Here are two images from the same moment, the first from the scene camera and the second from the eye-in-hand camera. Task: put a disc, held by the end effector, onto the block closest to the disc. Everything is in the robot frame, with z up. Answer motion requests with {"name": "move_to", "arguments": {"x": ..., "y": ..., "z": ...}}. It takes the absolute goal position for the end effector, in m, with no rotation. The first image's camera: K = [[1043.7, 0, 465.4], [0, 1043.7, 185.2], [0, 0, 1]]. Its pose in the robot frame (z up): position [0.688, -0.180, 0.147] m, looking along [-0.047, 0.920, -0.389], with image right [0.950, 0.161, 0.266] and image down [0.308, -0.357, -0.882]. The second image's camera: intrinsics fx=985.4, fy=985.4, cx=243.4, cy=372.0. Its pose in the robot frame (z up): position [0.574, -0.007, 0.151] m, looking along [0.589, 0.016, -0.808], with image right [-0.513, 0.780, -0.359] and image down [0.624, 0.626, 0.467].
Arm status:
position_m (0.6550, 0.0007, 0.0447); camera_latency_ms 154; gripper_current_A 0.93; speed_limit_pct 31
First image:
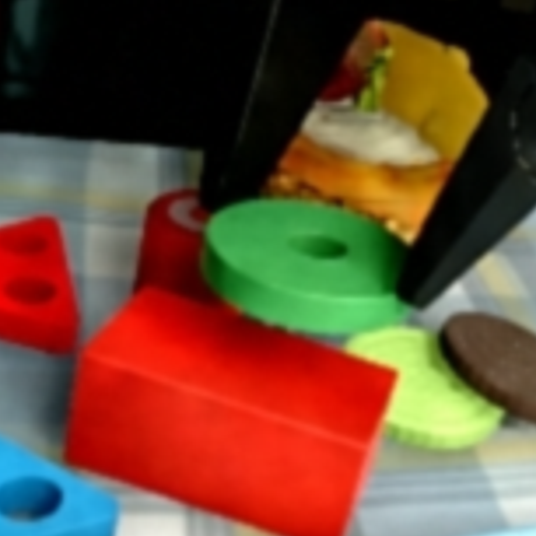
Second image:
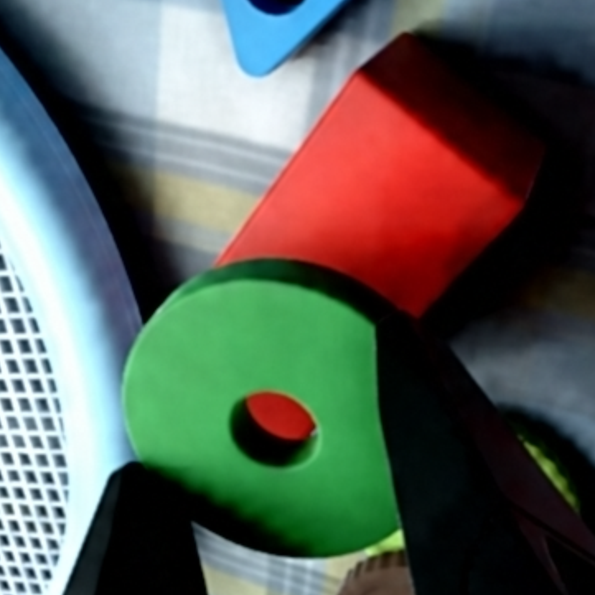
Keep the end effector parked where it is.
{"name": "move_to", "arguments": {"x": 0.6550, "y": 0.0007, "z": 0.0447}}

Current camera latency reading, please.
154 ms

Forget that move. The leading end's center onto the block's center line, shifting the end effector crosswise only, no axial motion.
{"name": "move_to", "arguments": {"x": 0.6481, "y": -0.0059, "z": 0.0447}}
